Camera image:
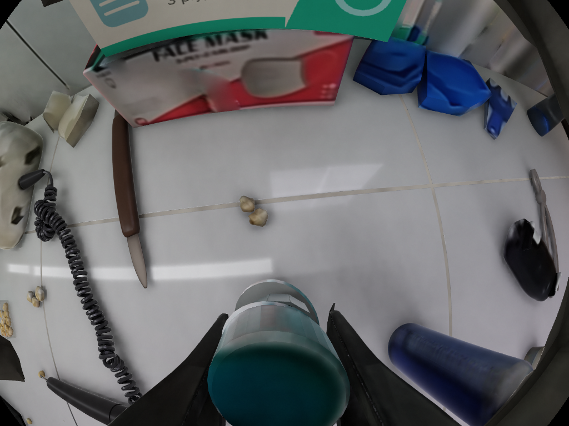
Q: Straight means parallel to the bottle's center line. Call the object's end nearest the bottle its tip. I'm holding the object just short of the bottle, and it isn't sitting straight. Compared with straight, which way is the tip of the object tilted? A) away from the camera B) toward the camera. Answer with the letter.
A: B

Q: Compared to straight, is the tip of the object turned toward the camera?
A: Yes

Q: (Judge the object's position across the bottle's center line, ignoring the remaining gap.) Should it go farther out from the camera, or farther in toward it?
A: Farther in toward the camera, 4.7 mm.

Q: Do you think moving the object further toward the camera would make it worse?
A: No
